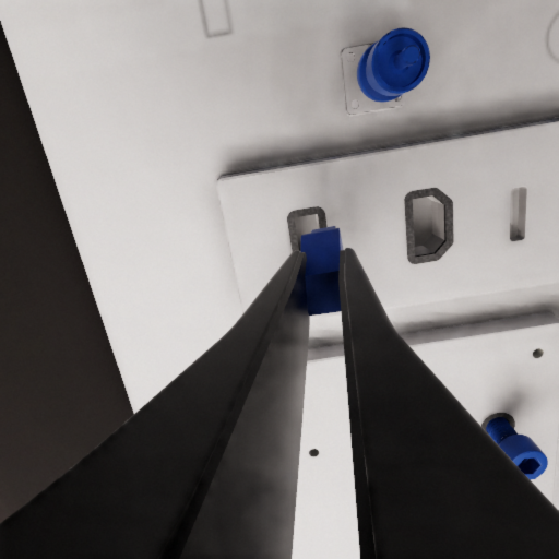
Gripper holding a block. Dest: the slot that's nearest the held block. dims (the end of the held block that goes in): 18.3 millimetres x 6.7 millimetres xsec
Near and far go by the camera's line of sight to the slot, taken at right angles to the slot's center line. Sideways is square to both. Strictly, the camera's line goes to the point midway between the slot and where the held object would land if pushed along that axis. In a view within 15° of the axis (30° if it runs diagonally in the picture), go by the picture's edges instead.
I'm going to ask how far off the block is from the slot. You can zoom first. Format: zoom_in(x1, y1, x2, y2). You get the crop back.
zoom_in(260, 190, 390, 320)
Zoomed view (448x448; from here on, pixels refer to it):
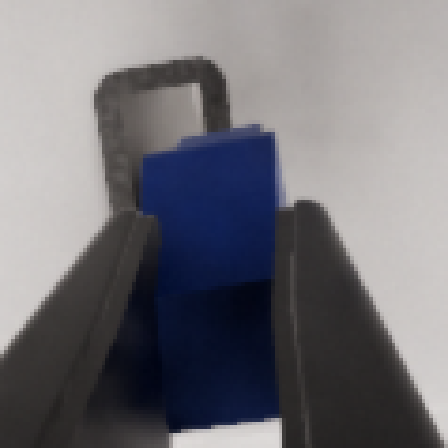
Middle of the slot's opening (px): (174, 193)
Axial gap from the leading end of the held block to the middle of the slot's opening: 12 mm
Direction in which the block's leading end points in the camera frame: [0.16, -0.35, 0.92]
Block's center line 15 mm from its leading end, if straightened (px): (269, 296)
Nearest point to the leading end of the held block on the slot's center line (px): (188, 230)
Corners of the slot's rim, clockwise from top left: (117, 94), (201, 80), (227, 287), (148, 299)
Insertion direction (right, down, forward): [-0.02, -0.33, 0.95]
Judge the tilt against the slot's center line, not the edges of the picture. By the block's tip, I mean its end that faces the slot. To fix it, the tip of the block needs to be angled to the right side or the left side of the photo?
It needs to be angled to the left side.
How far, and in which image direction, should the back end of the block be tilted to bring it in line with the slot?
10° to the right
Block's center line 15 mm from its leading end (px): (231, 300)
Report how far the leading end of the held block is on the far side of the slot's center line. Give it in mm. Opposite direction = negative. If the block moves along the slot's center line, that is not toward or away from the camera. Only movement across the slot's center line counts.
2
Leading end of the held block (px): (240, 238)
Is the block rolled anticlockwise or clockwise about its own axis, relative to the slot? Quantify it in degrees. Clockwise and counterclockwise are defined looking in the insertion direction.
4° anticlockwise
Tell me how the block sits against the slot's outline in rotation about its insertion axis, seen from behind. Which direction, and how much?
Counterclockwise, 4 degrees
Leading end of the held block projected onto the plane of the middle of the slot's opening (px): (221, 200)
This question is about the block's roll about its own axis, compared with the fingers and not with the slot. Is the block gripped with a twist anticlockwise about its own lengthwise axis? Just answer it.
Yes
